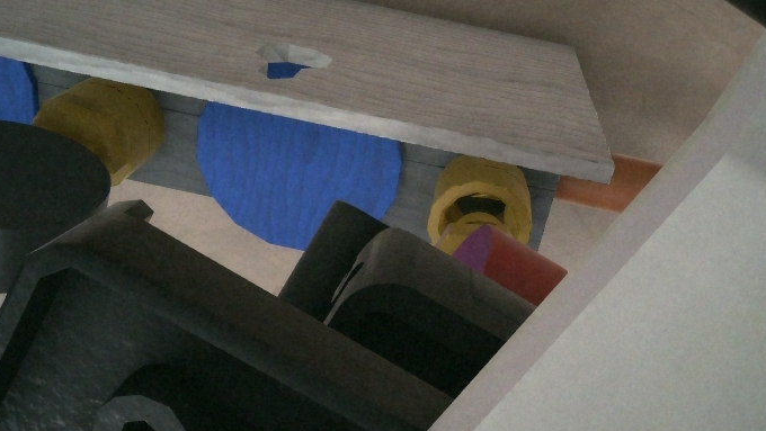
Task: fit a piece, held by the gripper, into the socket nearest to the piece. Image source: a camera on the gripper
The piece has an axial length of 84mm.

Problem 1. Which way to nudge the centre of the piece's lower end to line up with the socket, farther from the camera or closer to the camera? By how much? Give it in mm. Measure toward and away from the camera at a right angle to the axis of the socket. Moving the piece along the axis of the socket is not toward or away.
Farther, 0.5 mm
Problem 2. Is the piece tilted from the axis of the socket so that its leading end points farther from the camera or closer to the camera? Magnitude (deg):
Farther, 5 degrees
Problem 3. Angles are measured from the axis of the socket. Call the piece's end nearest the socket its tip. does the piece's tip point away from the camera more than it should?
yes
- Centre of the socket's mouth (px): (478, 228)
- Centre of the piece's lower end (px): (479, 234)
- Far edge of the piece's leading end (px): (477, 258)
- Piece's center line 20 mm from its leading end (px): (476, 265)
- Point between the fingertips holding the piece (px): (468, 329)
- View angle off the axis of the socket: 28 degrees
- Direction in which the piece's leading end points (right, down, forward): [0.10, -0.36, 0.93]
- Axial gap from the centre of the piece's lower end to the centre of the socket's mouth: 4.7 mm
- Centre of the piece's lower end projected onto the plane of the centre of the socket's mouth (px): (479, 226)
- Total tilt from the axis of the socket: 5 degrees
